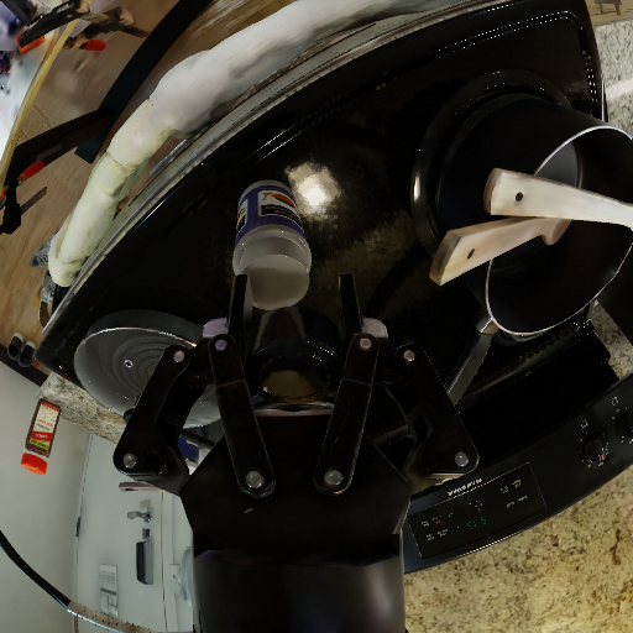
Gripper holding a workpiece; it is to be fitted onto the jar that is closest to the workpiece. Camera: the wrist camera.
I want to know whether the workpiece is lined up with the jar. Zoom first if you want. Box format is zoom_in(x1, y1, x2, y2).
zoom_in(170, 160, 400, 390)
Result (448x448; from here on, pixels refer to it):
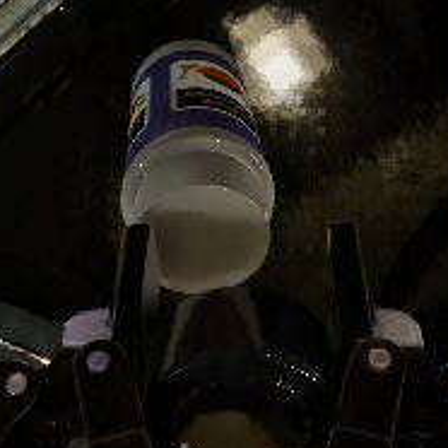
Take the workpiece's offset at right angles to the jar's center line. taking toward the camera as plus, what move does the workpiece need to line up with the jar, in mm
+8 mm
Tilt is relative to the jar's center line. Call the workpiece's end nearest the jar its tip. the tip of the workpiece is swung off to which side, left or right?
right
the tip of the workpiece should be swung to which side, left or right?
left
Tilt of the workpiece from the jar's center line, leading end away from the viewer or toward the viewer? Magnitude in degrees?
away, 4°
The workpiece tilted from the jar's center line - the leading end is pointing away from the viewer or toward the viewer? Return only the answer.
away
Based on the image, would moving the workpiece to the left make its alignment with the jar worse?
No
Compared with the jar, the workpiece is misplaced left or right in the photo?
Right
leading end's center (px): [239, 357]
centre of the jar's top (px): [201, 243]
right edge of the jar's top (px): [270, 235]
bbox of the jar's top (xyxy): [133, 185, 270, 294]
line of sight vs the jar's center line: 38°
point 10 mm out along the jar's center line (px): [204, 266]
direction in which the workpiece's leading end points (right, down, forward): [-0.07, -0.64, 0.77]
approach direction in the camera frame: [-0.16, -0.69, 0.71]
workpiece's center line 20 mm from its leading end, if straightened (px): [250, 423]
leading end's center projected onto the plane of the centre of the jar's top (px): [225, 261]
